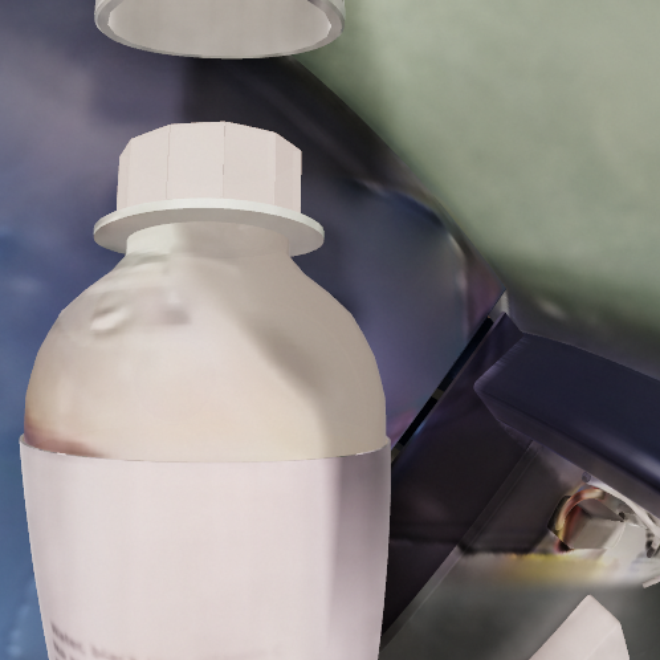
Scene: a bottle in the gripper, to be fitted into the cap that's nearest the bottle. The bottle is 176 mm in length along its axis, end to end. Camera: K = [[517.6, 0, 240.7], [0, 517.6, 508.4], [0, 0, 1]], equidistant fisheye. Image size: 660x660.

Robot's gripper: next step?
Swing the bottle's back end 15 degrees away from the viewer, pivoting on its leading end. Move the bottle 14.2 mm toward the viewer. Then guide it straight in.
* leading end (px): [211, 159]
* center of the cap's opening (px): [219, 24]
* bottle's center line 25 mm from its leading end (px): [207, 286]
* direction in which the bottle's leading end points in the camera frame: [0.02, -0.96, -0.28]
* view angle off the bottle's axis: 67 degrees
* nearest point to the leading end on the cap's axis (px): [213, 148]
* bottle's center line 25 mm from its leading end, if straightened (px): [207, 287]
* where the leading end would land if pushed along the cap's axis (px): [216, 50]
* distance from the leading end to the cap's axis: 14.2 mm
